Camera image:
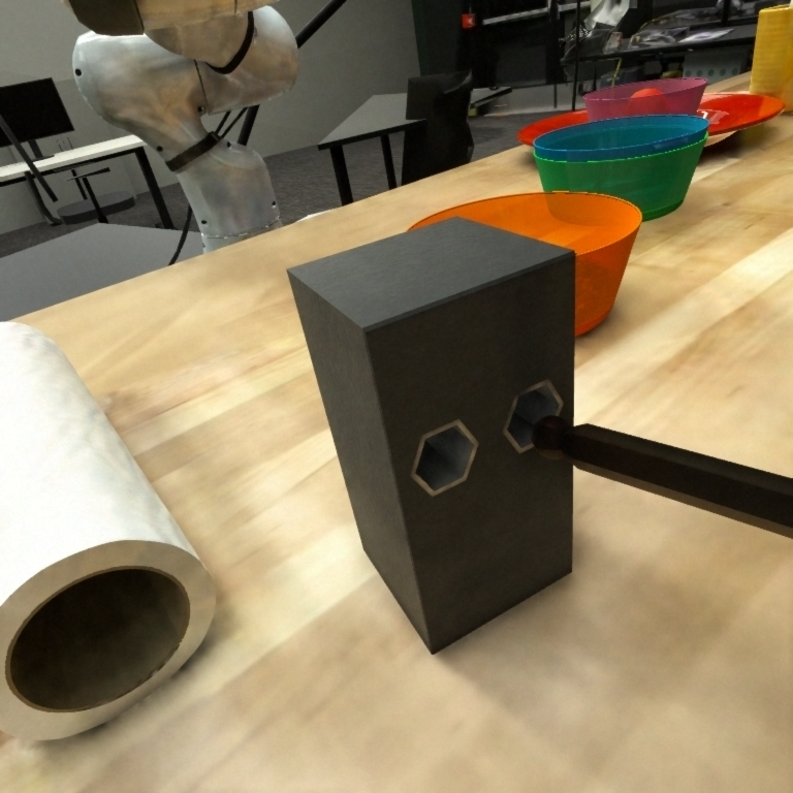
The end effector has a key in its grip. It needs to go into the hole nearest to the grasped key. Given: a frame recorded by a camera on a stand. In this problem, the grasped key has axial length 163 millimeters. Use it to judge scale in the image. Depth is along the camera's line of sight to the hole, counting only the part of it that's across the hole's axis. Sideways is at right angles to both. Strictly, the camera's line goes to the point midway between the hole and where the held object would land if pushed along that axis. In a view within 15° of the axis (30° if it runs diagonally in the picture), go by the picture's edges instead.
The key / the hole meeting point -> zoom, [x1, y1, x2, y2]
[450, 330, 690, 570]
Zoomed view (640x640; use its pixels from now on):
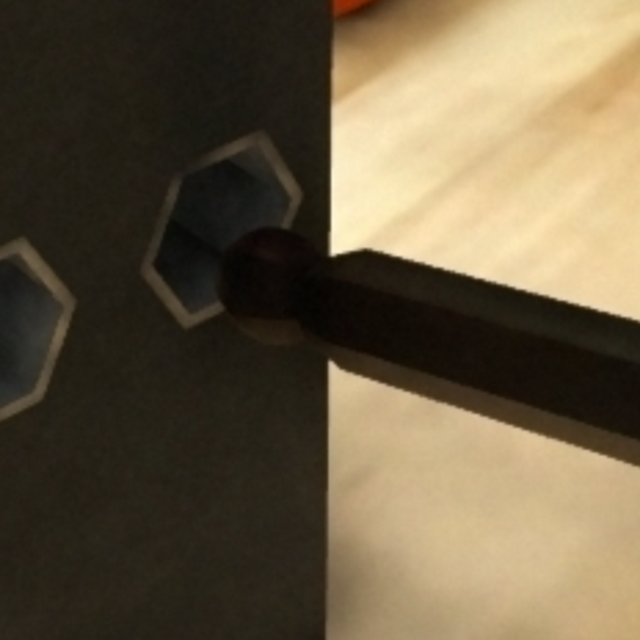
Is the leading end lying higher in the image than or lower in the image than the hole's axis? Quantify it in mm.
2.5 mm lower
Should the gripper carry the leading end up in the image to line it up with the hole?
Yes
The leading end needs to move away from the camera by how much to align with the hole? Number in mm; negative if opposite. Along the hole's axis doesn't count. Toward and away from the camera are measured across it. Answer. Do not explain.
-2.6
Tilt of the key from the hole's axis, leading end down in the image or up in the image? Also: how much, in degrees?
17° down
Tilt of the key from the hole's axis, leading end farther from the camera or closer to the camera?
Closer
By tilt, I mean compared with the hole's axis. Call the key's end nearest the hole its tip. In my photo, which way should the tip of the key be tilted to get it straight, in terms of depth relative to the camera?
Away from the camera
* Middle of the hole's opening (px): (223, 231)
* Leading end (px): (231, 273)
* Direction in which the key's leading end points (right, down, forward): [-0.72, -0.23, 0.66]
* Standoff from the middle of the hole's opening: 1.2 mm
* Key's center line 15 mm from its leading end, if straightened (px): (360, 364)
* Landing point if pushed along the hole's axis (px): (222, 266)
